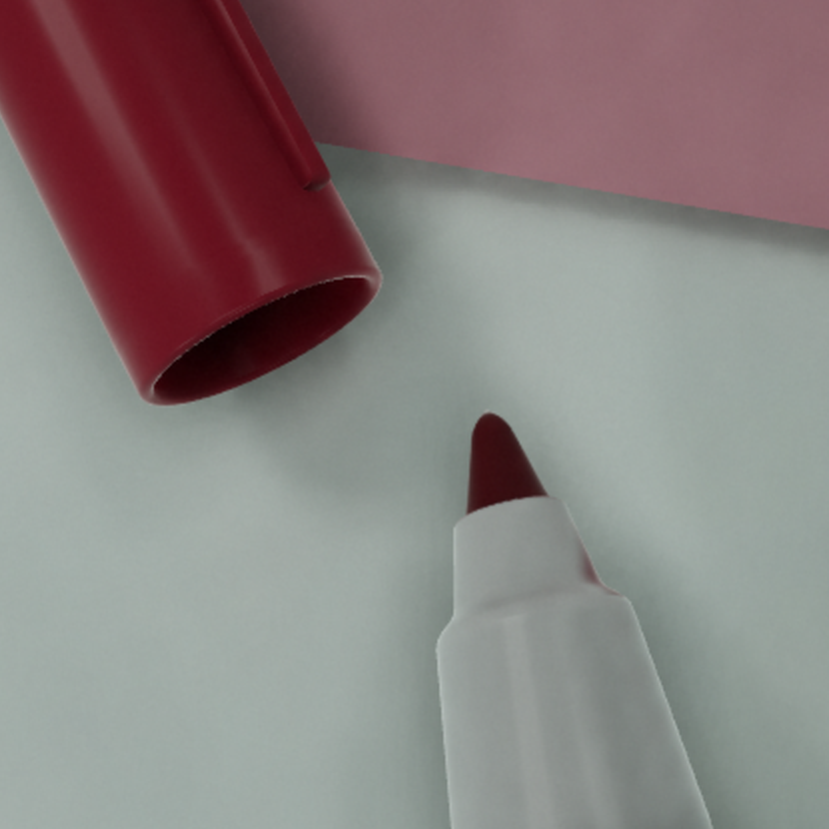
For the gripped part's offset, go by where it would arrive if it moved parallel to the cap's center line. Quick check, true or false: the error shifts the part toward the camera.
True

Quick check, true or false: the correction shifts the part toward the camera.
False

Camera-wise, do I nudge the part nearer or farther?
farther

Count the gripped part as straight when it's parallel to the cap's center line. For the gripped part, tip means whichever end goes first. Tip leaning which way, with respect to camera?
Away from the camera.

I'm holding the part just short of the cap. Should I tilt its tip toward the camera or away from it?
Toward the camera.

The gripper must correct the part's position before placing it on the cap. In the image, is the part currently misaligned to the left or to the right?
To the right

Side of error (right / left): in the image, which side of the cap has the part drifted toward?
Right

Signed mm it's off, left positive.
-9 mm

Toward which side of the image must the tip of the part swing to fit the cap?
Left

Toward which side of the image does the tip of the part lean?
Right
